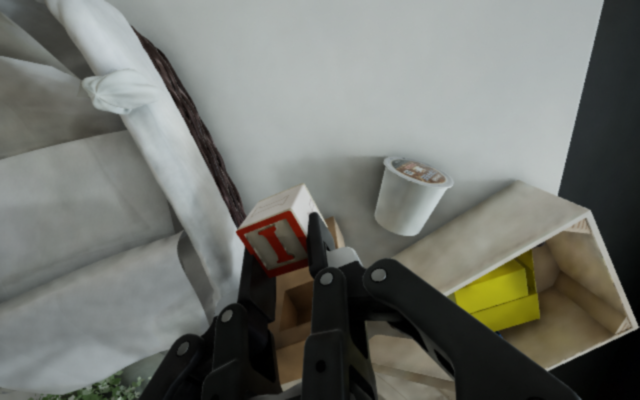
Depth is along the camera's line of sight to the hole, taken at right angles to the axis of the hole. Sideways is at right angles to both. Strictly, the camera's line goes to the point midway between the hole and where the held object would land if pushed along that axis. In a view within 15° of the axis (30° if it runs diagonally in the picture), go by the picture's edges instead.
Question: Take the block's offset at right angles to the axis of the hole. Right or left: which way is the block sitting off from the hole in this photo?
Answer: right
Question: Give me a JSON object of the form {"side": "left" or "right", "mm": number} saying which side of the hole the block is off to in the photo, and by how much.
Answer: {"side": "right", "mm": 9}
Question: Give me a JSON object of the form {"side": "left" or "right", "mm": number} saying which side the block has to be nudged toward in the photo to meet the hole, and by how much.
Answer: {"side": "left", "mm": 9}
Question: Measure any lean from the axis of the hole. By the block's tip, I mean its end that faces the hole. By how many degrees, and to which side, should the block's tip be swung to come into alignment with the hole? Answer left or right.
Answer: 3 degrees, left
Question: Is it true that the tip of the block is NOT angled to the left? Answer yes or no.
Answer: yes
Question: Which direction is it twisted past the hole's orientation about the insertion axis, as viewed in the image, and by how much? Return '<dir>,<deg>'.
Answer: clockwise,10
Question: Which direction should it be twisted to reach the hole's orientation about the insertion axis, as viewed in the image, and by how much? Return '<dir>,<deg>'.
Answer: counterclockwise,10
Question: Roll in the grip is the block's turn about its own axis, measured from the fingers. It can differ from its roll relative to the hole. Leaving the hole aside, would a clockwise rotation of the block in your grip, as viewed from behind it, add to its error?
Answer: Yes
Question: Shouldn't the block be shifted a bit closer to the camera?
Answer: Yes
